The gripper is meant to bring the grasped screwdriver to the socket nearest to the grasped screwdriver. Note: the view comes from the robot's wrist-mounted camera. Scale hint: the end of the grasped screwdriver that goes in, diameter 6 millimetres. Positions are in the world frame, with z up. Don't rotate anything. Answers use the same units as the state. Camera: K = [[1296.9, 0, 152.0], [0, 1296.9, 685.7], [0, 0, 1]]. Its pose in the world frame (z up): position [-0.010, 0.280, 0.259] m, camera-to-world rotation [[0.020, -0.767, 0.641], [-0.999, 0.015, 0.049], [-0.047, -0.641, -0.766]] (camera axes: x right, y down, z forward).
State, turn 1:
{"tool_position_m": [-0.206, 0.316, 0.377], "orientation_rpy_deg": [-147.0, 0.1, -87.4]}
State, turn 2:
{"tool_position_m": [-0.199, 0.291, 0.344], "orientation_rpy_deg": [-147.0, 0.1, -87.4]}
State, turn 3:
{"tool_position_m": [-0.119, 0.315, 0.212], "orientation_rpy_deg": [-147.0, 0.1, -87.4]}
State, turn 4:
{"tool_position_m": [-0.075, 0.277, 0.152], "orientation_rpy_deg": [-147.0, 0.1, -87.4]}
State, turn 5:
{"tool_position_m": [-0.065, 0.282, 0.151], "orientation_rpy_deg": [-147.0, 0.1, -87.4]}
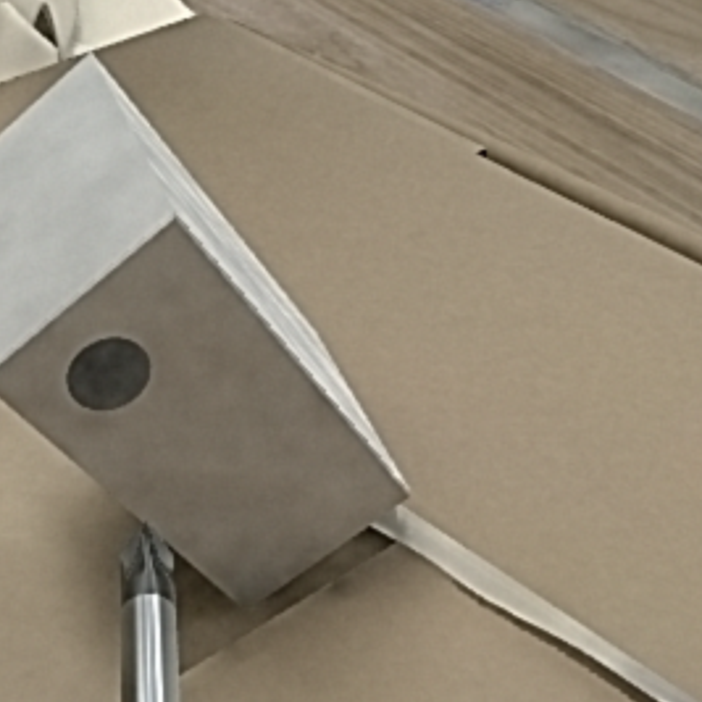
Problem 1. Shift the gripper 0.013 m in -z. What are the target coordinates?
[-0.065, 0.282, 0.138]
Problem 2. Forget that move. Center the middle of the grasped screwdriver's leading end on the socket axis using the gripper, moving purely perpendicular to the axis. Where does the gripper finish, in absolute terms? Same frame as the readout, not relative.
[-0.065, 0.281, 0.158]
